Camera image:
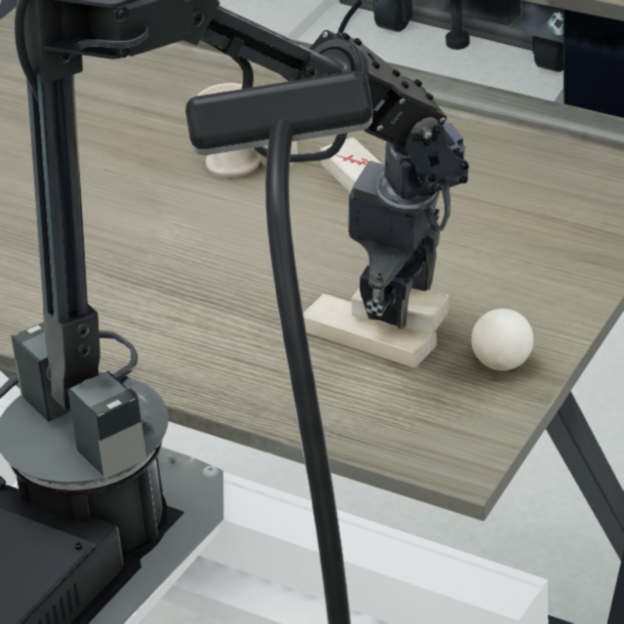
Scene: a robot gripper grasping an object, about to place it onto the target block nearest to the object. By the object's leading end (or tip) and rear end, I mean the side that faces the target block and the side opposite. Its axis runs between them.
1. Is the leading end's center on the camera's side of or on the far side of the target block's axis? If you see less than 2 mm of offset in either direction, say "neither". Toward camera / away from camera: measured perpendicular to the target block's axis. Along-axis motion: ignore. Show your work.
Leading end at [400, 313], target block at [367, 322]
Gap along the axis ≈ 2.1 mm
Pushed straight on, it lands at [400, 316]
Its miss has a component of 4.0 px away from the camera
Scale that way ≈ 0.88 px/mm
Offset = 4.0 / 0.88 = 4.5 mm
So: Far side

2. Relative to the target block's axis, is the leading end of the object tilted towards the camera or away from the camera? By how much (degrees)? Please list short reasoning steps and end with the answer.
Leading end at [400, 313]
10 mm back along its center line: [400, 301]
If it were straight, that would be at [399, 301]
The difference has a component of 0.1 px towards the camera
At about 0.87 px/mm, that's 0.1 / 0.87 = 0.1 mm
Its rear end leans asin(0.1 / 10) = 1° that way, so its leading end points away from the camera
So: 1° away

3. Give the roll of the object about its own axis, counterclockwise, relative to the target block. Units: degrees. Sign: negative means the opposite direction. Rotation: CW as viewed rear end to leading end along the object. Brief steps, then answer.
Across its leading end, its midline runs from [359, 303] to [441, 323]
Matched to the target block, that would run from [362, 300] to [438, 327]
So it's rolled about 8° counterclockwise
So: +8

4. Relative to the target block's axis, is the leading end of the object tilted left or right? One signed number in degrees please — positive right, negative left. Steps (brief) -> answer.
Leading end at [400, 313]
10 mm back along its center line: [400, 301]
If it were straight, that would be at [399, 301]
The difference has a component of 0.6 px right
At about 1.47 px/mm, that's 0.6 / 1.47 = 0.4 mm
Its rear end leans asin(0.4 / 10) = 2° that way, so its leading end points left
So: -2

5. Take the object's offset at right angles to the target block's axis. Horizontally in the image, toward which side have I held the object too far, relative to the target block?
The right.

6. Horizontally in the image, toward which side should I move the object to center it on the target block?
The left.

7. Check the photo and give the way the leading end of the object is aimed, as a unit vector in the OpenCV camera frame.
[0.03, 0.80, 0.60]
